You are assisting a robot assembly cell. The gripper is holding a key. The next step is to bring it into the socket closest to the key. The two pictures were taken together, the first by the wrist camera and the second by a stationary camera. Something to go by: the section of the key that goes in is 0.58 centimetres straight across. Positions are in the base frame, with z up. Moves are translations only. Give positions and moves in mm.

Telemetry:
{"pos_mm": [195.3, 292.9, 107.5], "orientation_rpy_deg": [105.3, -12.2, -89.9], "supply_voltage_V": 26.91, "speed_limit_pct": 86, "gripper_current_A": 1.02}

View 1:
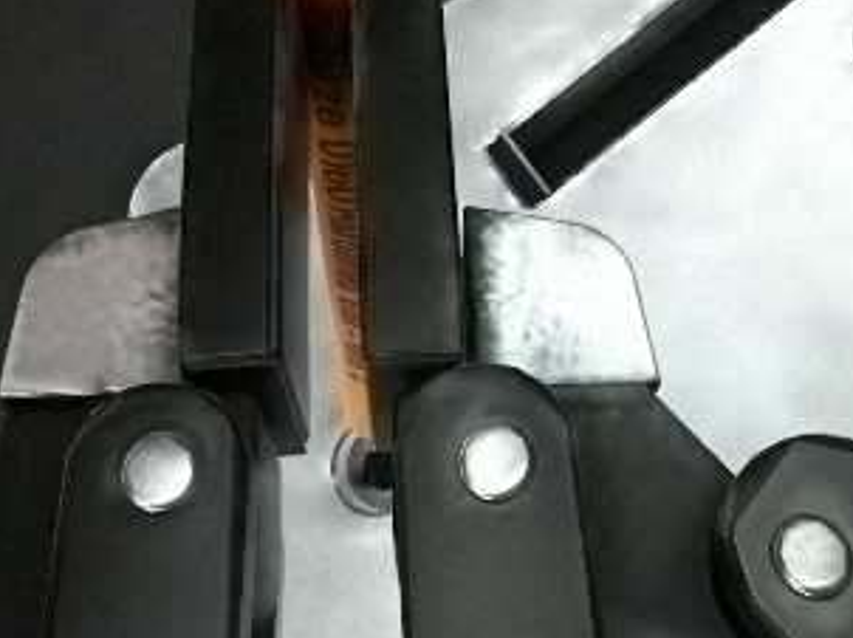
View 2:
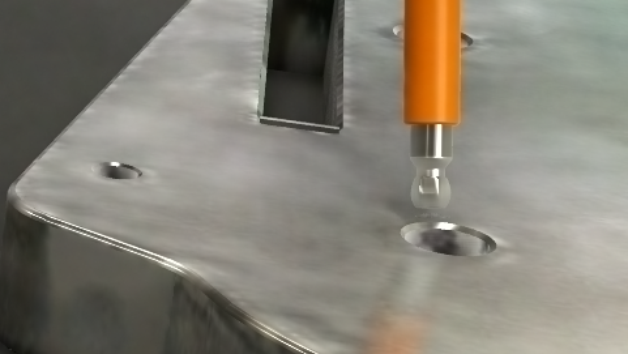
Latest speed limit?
86%
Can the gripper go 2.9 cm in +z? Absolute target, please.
[195.3, 292.9, 136.5]
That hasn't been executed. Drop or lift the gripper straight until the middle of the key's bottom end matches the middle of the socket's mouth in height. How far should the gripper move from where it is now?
[0.0, 0.0, -2.9]
